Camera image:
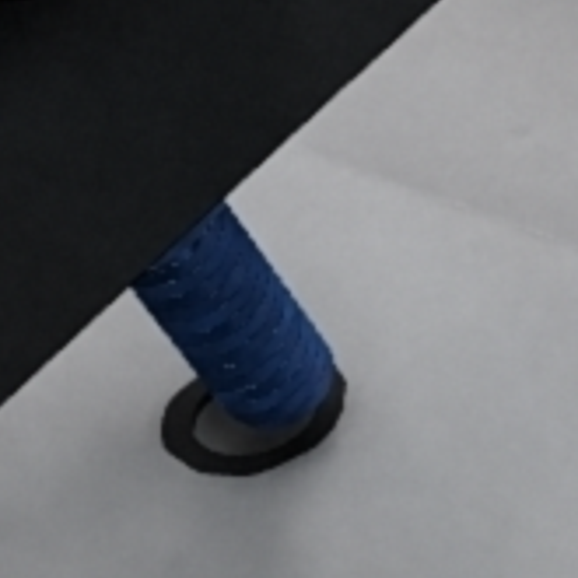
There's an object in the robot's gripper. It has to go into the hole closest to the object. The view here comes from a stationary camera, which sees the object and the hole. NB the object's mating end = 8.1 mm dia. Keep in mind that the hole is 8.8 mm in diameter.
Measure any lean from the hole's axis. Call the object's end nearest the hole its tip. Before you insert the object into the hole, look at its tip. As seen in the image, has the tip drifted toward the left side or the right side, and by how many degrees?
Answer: The right side, 14.5 degrees
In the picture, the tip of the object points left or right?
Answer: right
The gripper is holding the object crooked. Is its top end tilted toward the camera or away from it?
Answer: toward
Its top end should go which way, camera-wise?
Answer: Away from the camera.
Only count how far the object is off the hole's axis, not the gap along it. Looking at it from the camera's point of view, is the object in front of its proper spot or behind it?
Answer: front
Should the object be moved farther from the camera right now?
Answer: Yes
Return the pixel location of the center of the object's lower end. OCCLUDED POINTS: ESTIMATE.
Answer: (279, 382)
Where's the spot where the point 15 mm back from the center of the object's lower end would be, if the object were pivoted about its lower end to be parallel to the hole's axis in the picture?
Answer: (227, 206)
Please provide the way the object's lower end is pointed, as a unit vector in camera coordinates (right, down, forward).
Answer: [0.44, 0.55, 0.71]
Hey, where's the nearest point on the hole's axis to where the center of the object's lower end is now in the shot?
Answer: (241, 371)
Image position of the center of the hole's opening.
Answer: (253, 410)
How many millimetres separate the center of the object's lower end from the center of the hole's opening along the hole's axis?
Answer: 3.5 mm
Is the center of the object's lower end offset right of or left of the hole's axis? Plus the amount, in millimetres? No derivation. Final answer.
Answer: right, 2.2 mm
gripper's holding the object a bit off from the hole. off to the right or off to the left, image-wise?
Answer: to the right
